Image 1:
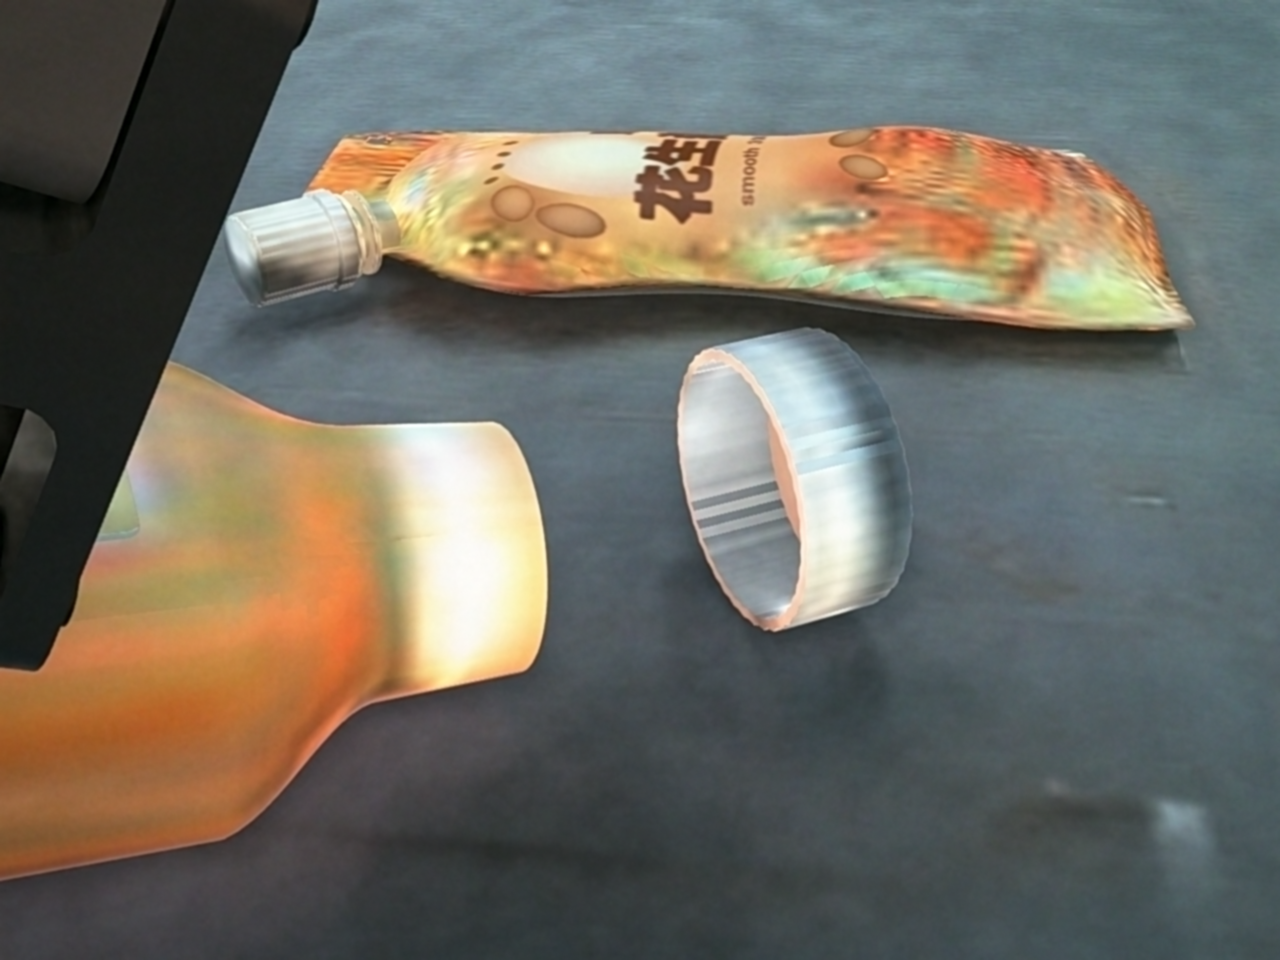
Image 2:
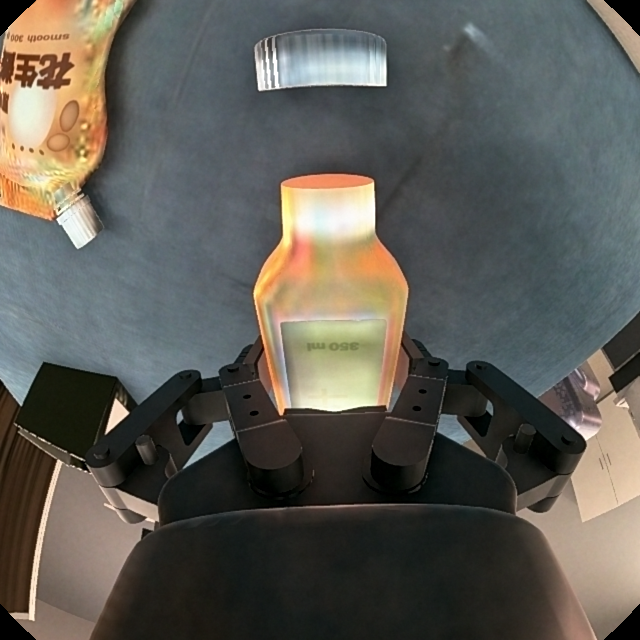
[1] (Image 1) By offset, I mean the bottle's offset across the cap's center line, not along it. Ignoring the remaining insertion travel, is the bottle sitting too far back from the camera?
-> No.
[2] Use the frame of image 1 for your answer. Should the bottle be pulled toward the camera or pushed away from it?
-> pushed
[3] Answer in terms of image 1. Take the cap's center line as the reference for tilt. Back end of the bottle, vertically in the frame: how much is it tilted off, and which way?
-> 7°, up
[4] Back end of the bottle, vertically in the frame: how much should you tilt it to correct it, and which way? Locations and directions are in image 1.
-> 7°, down
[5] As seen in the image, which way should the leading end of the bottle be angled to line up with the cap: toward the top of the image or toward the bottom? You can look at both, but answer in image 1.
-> top
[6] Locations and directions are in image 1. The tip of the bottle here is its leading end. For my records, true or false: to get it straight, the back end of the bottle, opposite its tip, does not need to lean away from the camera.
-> False
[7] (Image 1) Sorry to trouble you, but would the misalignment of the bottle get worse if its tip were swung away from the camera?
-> Yes
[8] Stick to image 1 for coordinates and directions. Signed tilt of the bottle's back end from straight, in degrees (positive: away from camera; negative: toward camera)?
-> -5°
